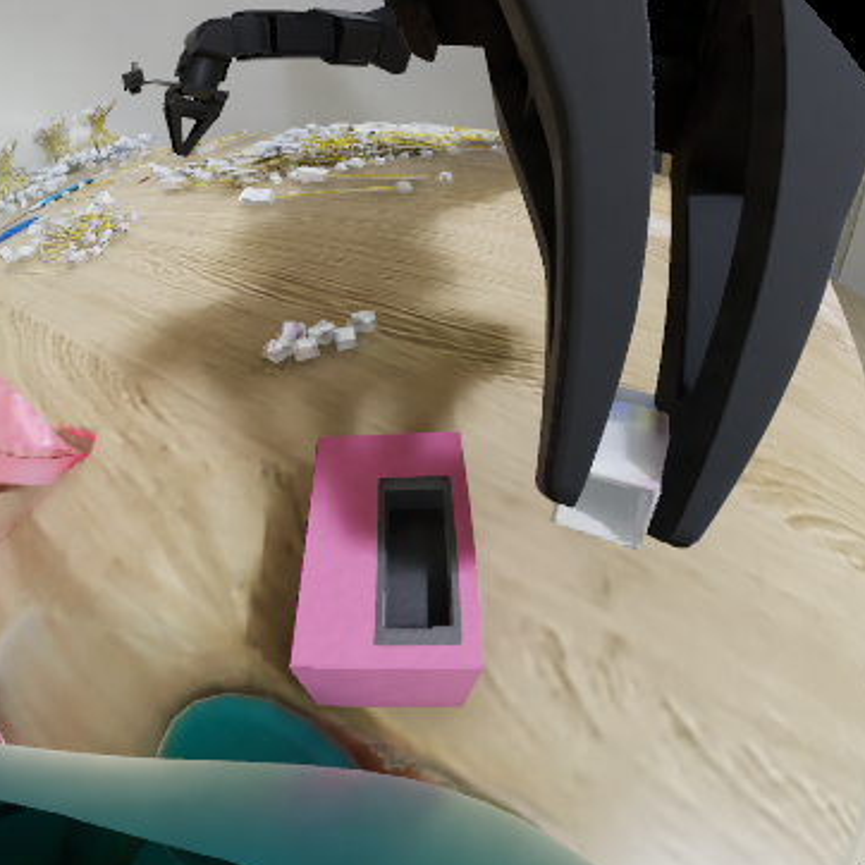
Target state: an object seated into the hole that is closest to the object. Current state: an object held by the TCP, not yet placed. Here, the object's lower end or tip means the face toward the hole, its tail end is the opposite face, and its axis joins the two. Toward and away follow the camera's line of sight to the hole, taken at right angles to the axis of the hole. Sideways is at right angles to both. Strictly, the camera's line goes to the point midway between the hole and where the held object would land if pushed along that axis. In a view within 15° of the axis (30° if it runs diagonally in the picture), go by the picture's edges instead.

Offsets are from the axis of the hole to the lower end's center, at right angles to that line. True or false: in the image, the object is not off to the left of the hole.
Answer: True
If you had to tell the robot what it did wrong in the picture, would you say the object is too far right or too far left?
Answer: I'd say it's too far right.
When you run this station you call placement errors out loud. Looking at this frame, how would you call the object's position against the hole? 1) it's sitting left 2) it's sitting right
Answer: 2
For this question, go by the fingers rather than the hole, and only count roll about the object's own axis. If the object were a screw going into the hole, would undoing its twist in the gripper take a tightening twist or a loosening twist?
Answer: It would take a loosening twist of 8 degrees.
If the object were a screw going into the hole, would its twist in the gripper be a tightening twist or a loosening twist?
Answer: It would be a tightening twist of 8 degrees.
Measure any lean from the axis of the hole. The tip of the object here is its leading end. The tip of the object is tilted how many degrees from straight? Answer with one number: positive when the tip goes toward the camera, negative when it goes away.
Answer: +17°
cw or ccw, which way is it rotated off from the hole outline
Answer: cw
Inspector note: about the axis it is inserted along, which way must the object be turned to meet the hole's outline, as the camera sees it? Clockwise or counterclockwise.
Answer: counterclockwise
